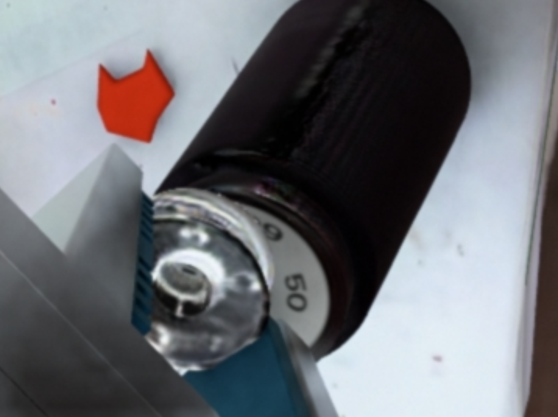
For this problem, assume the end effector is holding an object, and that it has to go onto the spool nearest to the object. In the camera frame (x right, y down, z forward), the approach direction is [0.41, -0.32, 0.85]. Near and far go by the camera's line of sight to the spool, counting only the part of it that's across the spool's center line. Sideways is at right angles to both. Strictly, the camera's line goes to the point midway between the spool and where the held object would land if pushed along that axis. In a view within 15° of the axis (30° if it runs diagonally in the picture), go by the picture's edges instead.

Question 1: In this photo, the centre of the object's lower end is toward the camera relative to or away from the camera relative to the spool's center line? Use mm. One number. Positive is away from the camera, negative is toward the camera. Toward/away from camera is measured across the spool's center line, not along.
-8
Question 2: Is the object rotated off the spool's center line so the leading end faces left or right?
Left
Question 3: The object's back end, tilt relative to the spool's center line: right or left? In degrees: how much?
Right, 8.1°
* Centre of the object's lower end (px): (195, 257)
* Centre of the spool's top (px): (236, 288)
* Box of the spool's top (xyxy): [137, 188, 345, 381]
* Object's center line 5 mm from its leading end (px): (188, 277)
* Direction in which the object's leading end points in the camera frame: [0.28, -0.38, 0.88]
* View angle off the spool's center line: 33.1°
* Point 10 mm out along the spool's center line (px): (216, 321)
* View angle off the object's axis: 31.9°
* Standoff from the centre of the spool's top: 12 mm
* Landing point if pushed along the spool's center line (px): (222, 220)
